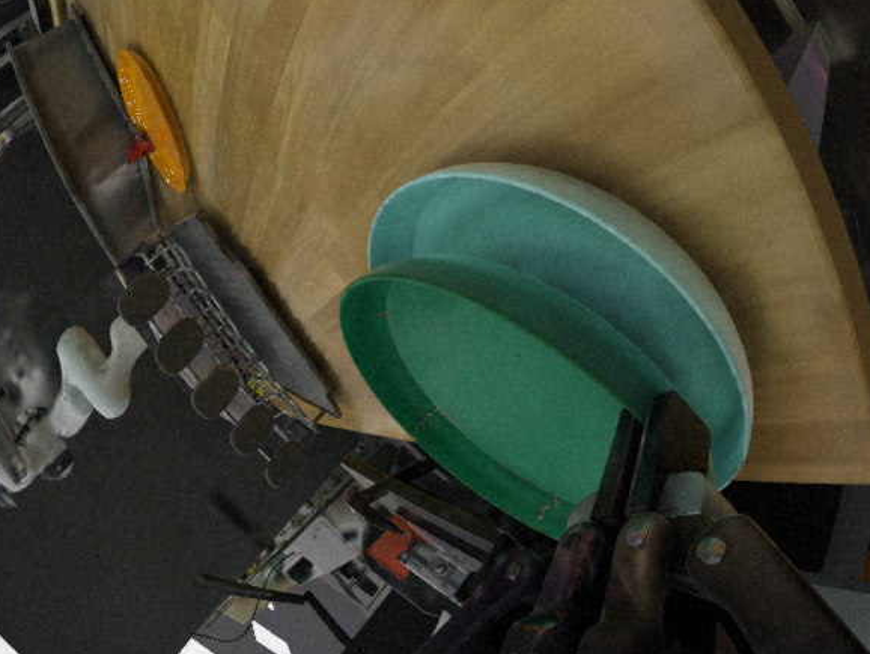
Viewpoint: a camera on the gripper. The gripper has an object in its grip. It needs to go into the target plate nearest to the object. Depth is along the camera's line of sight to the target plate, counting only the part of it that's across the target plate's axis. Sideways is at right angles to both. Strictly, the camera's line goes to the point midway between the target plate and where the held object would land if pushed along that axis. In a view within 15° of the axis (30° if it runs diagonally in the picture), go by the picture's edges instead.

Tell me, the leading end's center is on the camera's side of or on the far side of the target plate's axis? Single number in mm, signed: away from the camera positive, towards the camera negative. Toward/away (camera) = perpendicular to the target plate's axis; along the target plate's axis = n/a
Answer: 16.7
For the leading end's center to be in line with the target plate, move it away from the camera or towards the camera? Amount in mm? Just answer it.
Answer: Towards, 16.7 mm
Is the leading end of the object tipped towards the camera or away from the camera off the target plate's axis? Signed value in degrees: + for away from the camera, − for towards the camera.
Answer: 0
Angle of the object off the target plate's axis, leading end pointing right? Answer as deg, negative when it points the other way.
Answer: -1
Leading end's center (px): [530, 411]
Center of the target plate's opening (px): [528, 378]
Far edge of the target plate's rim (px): [487, 437]
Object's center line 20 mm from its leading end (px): [505, 446]
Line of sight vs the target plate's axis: 62°
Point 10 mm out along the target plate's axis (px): [515, 395]
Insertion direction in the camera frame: [0.53, -0.66, 0.54]
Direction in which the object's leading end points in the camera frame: [0.52, -0.67, 0.53]
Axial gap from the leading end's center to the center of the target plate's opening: 3.9 mm
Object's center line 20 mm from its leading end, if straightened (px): [504, 445]
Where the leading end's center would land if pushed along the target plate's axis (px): [535, 405]
